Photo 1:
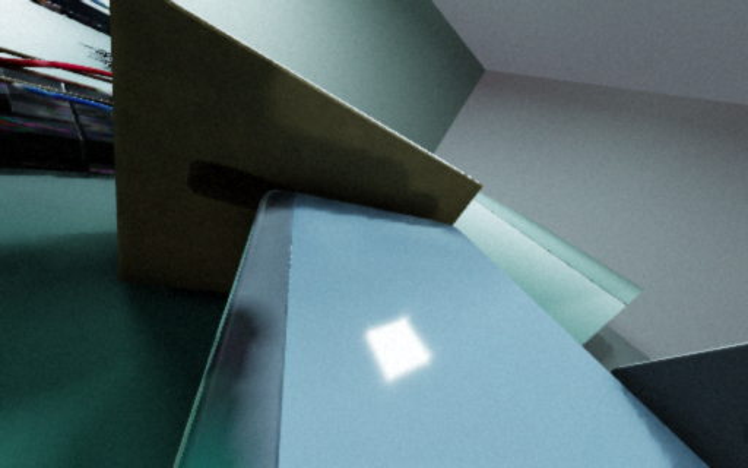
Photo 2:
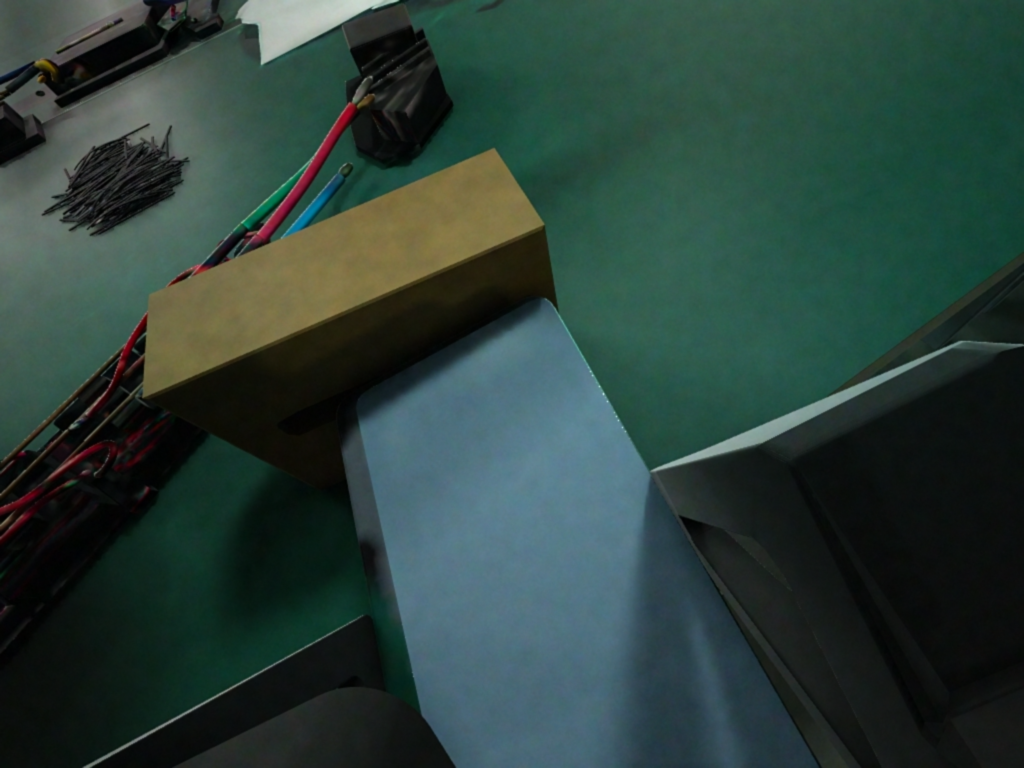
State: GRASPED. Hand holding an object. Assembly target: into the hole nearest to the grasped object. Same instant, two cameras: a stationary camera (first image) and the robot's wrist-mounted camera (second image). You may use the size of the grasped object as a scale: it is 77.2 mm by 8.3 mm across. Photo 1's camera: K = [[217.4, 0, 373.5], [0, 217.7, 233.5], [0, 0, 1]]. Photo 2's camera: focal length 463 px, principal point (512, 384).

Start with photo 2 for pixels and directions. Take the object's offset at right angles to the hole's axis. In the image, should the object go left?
Yes

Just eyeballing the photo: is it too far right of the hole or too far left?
It's too far right.

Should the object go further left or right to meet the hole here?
left

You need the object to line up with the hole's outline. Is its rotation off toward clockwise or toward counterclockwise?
It's off toward counterclockwise.

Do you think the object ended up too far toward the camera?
Yes
